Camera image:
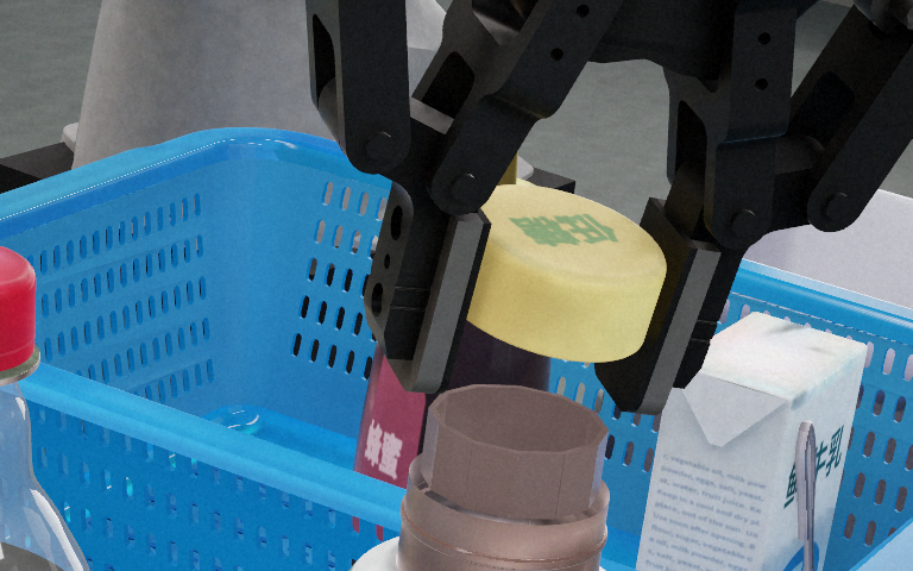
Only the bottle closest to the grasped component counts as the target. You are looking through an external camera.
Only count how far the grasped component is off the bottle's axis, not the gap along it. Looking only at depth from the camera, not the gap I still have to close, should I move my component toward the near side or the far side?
Toward the near side.

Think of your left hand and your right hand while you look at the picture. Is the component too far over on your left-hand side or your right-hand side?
It's too far over on the right-hand side.

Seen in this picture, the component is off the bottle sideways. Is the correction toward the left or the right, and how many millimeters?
Toward the left, 1.3 mm

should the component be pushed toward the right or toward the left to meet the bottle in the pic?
toward the left

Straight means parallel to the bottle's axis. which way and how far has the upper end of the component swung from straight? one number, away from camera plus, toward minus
-5°

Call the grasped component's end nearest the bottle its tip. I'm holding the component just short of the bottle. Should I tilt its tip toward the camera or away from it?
Toward the camera.

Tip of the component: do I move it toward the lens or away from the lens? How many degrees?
Toward the lens, 5°

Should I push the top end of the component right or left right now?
Left
